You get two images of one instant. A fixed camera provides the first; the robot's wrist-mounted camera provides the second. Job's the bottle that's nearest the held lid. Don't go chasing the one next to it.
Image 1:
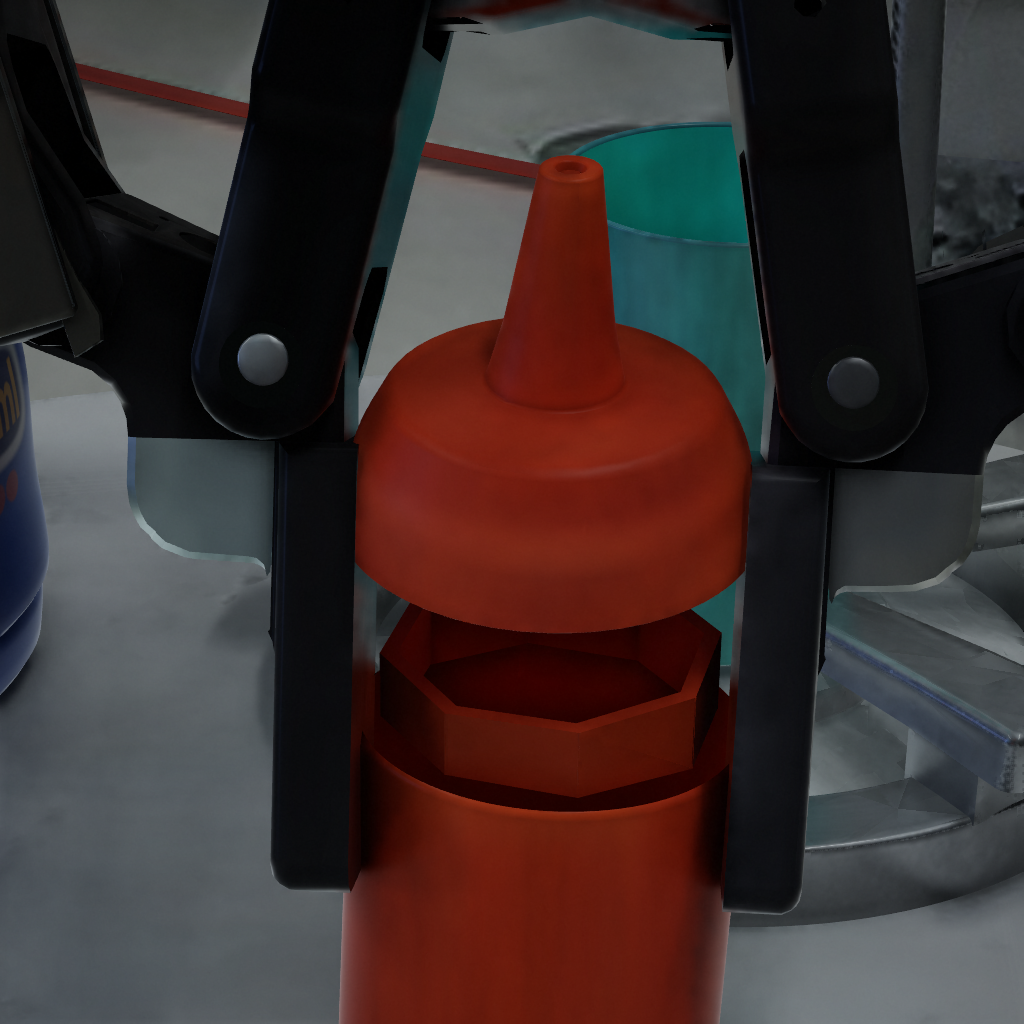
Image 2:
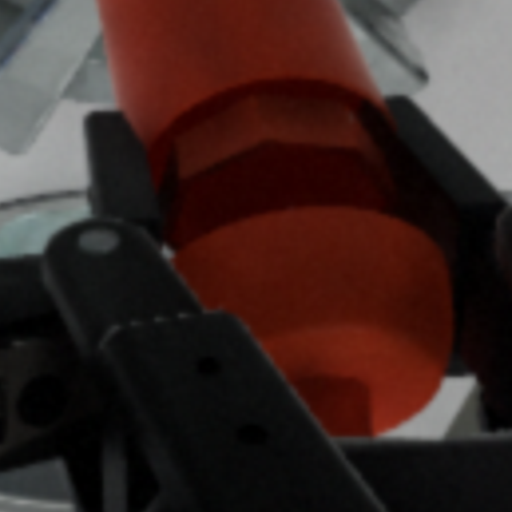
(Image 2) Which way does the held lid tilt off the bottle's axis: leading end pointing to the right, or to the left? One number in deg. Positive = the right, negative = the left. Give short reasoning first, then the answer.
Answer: Leading end at (291, 296)
10 mm back along its center line: (307, 373)
If it were straight, that would be at (308, 369)
The difference has a component of 1.7 px to the left
At about 9.16 px/mm, that's 1.7 / 9.16 = 0.2 mm
Its tail end leans asin(0.2 / 10) = 1° that way, so its leading end points to the right
Answer: 1
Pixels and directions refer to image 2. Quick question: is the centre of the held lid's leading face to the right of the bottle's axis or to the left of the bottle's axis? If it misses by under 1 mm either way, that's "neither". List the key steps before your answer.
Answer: Leading end at (291, 296), bottle at (278, 220)
Gap along the axis ≈ 11.6 mm
Pushed straight on, it lands at (273, 221)
Its miss has a component of 4.6 px to the left
Scale that way ≈ 8.18 px/mm
Offset = 4.6 / 8.18 = 0.6 mm
Answer: neither
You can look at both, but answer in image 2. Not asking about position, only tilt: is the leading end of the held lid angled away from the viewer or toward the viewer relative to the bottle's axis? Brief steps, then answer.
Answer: If it were straight, the held lid would be seen about 54° from end-on
It's seen about 58° from end-on
Its tail end leans 58 - 54 = 4° away from the viewer, so its leading end points toward the viewer
Answer: toward
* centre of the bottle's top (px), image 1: (553, 642)
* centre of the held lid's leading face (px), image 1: (549, 523)
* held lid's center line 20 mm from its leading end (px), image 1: (552, 311)
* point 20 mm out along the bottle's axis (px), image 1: (557, 432)
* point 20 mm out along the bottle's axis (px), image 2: (311, 356)
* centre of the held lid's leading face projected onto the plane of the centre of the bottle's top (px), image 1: (546, 643)
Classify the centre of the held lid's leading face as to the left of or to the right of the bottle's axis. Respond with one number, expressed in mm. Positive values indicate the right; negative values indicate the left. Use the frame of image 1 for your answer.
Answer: -0.6
